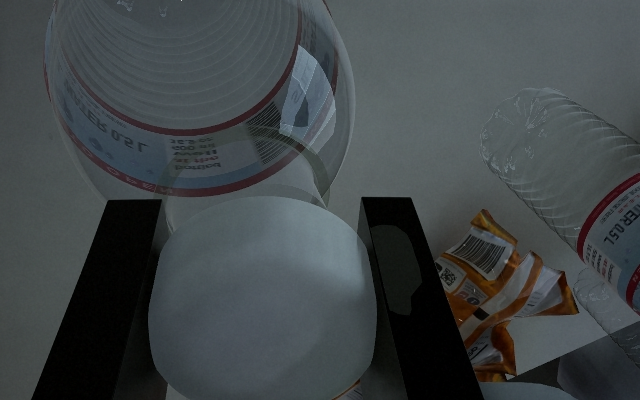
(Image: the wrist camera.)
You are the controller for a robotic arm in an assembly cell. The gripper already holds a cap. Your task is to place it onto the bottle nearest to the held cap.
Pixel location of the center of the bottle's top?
[258, 248]
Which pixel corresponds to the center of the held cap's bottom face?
[266, 281]
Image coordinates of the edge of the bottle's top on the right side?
[333, 224]
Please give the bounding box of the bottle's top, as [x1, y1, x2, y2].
[177, 183, 333, 305]
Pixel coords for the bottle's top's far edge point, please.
[274, 299]
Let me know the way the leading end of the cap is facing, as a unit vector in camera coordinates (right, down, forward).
[-0.07, -0.57, 0.82]
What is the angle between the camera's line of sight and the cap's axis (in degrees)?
43
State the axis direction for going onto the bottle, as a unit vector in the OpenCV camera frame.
[-0.29, -0.59, 0.75]
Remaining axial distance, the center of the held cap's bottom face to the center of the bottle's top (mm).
6 mm
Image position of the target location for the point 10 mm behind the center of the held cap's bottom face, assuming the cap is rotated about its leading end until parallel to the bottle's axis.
[284, 340]
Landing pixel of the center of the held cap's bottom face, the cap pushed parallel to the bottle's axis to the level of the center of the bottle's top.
[256, 251]
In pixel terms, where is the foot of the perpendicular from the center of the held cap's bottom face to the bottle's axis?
[268, 279]
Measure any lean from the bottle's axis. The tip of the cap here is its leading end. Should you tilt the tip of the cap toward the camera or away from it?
toward
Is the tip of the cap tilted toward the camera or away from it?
away
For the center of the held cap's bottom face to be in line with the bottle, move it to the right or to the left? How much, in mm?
0 mm
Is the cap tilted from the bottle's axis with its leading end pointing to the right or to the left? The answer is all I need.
Right
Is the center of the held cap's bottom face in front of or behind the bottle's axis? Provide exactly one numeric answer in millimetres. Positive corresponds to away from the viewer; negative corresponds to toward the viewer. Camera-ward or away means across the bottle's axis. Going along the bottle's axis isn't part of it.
0
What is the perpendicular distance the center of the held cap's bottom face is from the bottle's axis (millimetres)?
0
